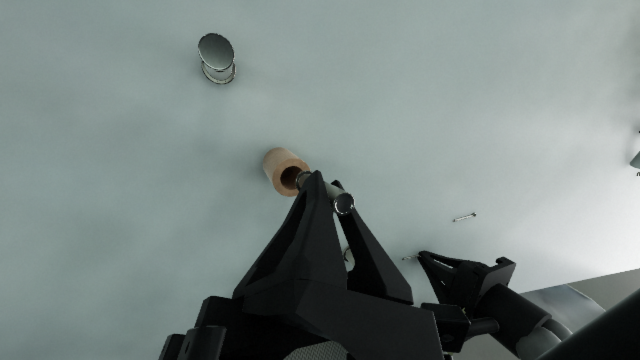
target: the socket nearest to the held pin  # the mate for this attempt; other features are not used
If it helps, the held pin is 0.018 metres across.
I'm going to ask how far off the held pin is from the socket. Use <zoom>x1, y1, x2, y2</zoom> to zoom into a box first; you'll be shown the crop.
<zoom>260, 140, 360, 240</zoom>
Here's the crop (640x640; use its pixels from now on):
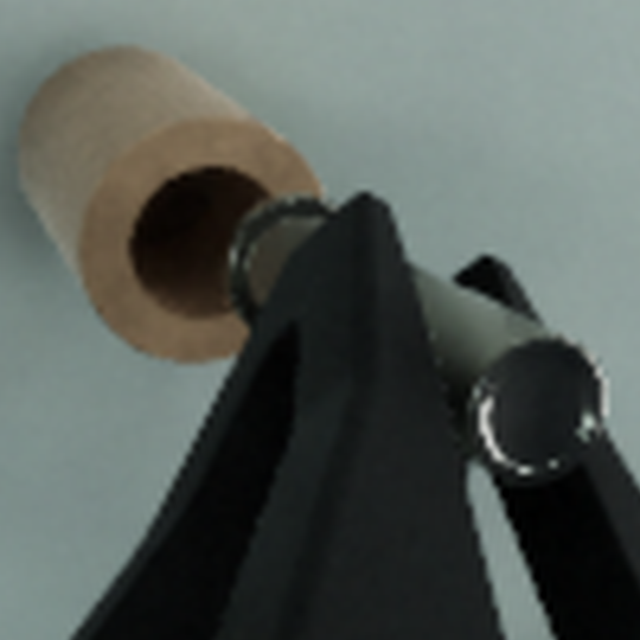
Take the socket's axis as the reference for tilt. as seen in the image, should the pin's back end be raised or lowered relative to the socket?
it should be lowered.
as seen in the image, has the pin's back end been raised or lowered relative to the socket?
it's been raised.
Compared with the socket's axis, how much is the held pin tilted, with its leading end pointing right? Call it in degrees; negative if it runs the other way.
0
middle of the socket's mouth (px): x=208, y=243
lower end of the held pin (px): x=292, y=266
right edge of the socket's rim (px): x=284, y=234
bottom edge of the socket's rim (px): x=212, y=318
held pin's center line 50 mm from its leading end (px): x=472, y=372
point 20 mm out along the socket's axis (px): x=255, y=295
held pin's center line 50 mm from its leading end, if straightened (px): x=470, y=437
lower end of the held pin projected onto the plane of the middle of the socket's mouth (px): x=260, y=235
